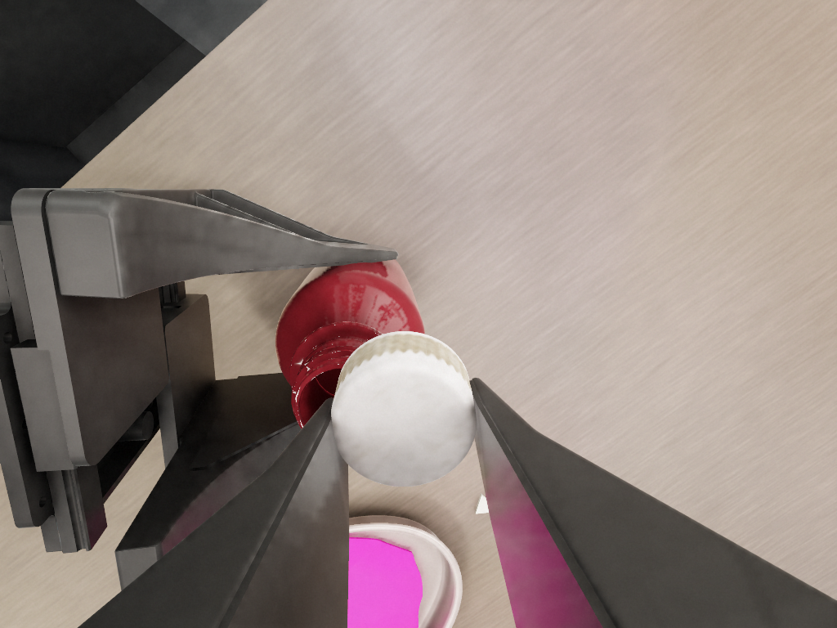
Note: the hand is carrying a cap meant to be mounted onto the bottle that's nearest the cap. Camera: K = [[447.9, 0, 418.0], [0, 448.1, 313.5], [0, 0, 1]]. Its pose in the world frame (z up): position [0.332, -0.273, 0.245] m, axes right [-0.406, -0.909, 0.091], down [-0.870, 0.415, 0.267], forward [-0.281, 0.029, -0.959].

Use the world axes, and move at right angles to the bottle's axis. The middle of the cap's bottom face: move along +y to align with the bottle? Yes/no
yes

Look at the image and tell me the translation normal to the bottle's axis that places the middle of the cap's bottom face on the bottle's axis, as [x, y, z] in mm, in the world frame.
[-2.1, 17.8, 0.0]

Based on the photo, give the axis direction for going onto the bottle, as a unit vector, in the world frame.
[0.00, 0.00, -1.00]

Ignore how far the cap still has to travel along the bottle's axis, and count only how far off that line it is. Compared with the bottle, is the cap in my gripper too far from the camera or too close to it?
It's too close to the camera.

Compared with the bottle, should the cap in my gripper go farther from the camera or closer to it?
It should go farther from the camera.

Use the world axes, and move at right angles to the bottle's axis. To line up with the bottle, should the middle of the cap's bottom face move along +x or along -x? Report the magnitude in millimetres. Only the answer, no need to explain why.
2 mm -x

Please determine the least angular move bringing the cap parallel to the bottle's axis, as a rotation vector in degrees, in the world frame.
[5, 3, 0]

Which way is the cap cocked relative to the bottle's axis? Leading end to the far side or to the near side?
near side

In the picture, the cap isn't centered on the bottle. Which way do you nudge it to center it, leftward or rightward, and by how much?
Leftward, 15 mm

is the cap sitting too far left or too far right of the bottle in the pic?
too far right
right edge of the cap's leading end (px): (469, 394)
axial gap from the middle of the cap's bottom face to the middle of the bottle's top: 11 mm
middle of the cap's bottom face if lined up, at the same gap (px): (338, 431)
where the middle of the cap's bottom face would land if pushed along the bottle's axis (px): (401, 372)
